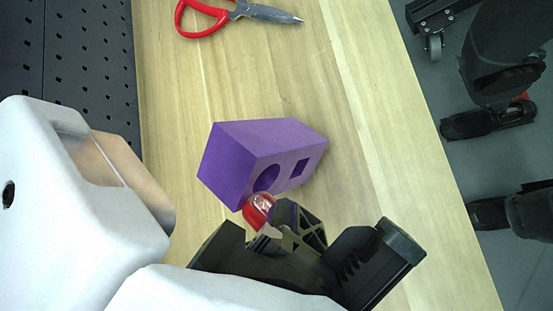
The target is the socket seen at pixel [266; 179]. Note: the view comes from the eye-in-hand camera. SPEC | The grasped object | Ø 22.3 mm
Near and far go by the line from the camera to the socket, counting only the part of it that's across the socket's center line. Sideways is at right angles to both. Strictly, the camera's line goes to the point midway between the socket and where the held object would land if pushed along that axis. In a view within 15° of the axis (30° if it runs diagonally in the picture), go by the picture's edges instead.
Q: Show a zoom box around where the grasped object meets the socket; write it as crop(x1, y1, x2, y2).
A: crop(210, 150, 320, 260)
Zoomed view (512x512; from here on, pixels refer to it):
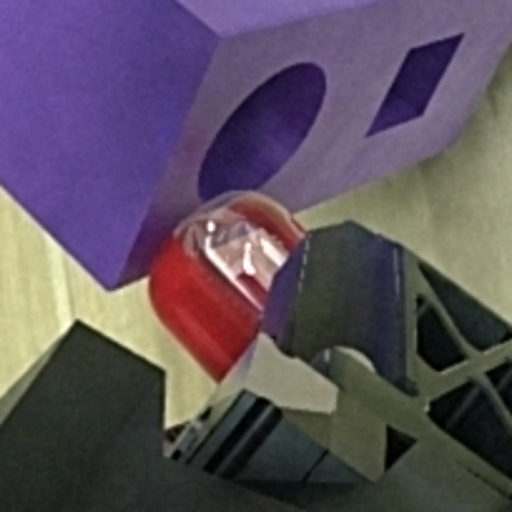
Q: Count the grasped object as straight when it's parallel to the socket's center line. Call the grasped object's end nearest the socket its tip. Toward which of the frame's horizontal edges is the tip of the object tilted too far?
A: Toward the top edge
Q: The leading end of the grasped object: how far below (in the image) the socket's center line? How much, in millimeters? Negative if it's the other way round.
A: 16
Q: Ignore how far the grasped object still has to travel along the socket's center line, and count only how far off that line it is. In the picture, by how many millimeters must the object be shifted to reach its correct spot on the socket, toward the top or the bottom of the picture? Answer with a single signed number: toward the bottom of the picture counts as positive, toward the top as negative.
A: -16 mm
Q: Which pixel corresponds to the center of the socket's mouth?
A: (263, 135)
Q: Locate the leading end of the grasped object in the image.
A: (195, 236)
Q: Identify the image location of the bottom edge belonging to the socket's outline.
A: (203, 204)
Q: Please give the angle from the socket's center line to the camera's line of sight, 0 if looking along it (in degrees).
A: 66
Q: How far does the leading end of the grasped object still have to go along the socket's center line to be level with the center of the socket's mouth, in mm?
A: 1 mm
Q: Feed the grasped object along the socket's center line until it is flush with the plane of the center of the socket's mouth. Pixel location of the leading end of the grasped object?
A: (190, 231)
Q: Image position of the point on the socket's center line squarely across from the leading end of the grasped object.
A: (269, 140)
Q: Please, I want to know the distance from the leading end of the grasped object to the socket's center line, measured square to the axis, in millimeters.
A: 16
